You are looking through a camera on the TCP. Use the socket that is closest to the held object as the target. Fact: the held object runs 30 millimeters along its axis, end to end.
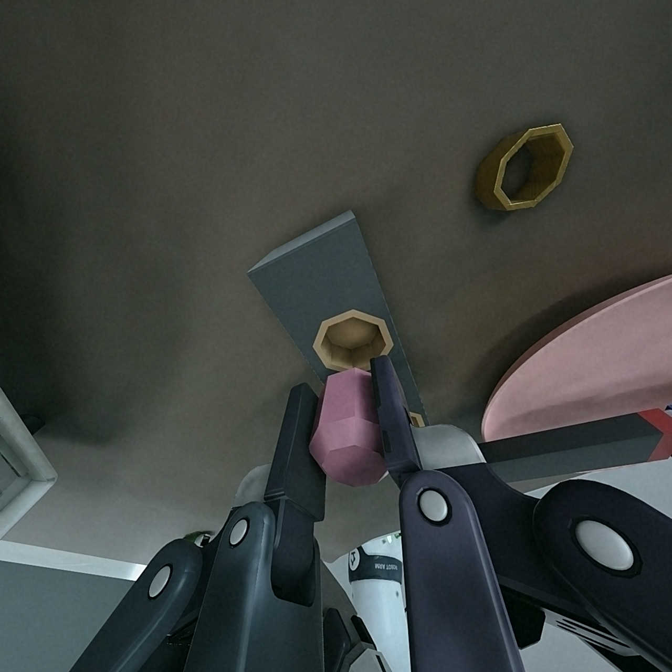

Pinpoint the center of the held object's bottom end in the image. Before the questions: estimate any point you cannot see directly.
[354, 397]
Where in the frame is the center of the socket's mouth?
[352, 345]
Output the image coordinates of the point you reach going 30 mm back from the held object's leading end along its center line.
[354, 467]
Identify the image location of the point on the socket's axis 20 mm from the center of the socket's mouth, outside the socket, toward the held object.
[355, 375]
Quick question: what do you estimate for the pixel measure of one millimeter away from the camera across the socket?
1.7
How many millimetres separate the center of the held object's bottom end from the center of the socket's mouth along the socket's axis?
23 mm
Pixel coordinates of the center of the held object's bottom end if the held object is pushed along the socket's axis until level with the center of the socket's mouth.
[352, 362]
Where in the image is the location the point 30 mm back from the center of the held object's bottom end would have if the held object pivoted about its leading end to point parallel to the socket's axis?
[360, 475]
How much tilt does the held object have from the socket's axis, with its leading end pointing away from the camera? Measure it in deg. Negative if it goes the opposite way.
8.5
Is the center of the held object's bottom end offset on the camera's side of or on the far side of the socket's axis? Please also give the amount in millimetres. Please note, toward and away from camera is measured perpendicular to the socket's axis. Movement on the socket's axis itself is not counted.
Far side, 10 mm
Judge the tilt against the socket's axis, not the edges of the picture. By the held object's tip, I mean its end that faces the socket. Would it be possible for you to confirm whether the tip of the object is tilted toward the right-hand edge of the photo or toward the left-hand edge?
It is tilted toward the right-hand edge.
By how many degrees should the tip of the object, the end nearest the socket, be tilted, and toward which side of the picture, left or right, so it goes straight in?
3.0° to the left
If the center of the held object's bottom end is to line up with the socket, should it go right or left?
Right
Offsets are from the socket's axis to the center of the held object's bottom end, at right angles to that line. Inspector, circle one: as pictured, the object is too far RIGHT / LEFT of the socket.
Left
